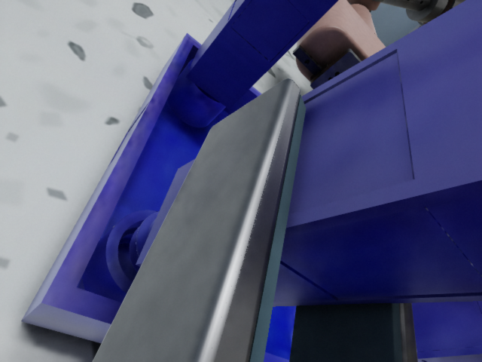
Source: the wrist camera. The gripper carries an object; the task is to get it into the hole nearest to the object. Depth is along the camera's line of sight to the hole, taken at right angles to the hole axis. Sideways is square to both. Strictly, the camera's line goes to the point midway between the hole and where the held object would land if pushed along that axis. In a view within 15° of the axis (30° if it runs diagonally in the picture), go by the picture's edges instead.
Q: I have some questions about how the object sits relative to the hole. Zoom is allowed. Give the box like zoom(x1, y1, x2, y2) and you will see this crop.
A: zoom(40, 70, 320, 350)
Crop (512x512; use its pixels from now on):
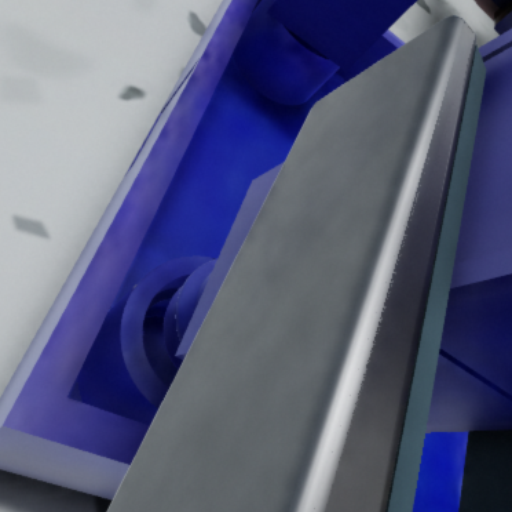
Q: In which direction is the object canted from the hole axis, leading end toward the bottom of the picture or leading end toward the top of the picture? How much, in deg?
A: Up, 9 degrees
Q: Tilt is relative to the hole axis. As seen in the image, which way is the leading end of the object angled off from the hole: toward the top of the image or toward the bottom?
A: top
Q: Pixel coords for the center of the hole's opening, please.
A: (208, 334)
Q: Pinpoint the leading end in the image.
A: (213, 329)
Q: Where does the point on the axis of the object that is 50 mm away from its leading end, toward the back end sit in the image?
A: (409, 273)
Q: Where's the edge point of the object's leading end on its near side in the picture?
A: (167, 359)
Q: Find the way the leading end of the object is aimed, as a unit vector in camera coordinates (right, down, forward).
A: [-0.69, 0.29, 0.67]
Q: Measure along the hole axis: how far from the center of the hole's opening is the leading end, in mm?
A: 3.2 mm
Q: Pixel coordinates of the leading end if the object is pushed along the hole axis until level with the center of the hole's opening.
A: (206, 334)
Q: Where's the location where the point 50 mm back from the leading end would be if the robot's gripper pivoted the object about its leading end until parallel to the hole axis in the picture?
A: (386, 213)
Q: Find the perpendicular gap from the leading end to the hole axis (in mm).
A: 0.4 mm
